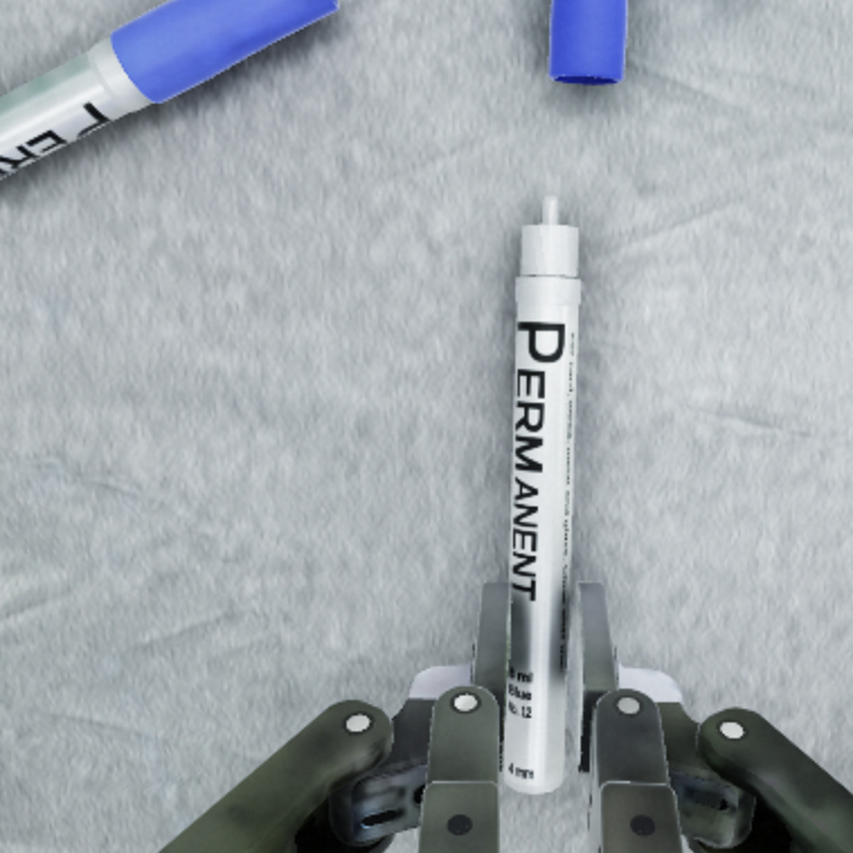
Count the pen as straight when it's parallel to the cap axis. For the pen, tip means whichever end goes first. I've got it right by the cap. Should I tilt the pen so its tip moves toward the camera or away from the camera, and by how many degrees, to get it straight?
Tip toward the camera, 9°
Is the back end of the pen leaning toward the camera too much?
Yes
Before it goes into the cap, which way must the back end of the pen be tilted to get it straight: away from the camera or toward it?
The back end must be tilted 9° away from the camera.
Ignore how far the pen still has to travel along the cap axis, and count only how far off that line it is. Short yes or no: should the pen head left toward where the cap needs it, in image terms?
No
